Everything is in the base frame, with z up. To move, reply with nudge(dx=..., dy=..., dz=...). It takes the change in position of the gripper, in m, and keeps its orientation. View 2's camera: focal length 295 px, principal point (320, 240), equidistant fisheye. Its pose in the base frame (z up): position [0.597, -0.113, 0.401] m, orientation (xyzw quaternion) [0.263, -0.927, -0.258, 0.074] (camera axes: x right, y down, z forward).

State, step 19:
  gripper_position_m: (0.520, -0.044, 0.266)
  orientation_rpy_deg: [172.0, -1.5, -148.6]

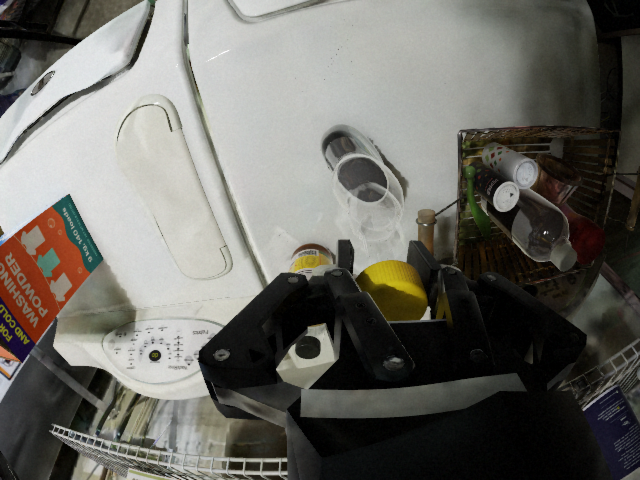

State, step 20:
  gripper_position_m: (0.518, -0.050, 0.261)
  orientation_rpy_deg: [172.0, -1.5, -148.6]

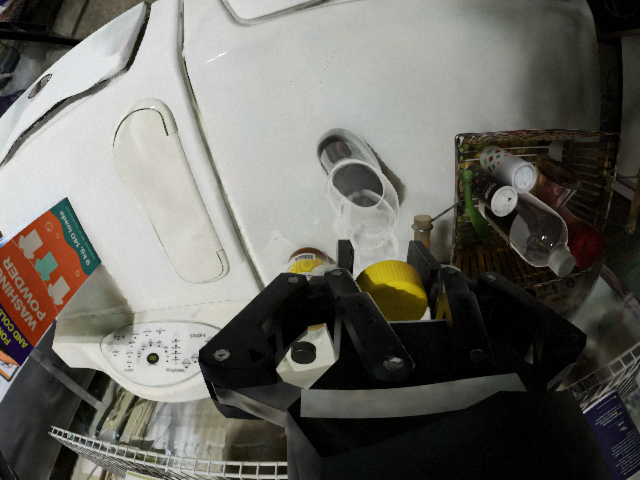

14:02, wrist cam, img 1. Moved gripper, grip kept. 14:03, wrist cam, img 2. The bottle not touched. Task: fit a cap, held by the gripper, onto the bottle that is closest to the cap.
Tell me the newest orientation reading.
[172.0, -1.5, -148.6]
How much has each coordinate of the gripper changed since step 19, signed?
(-0.002, -0.006, -0.005)
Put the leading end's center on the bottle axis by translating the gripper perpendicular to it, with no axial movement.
nudge(dx=-0.008, dy=0.006, dz=0.000)
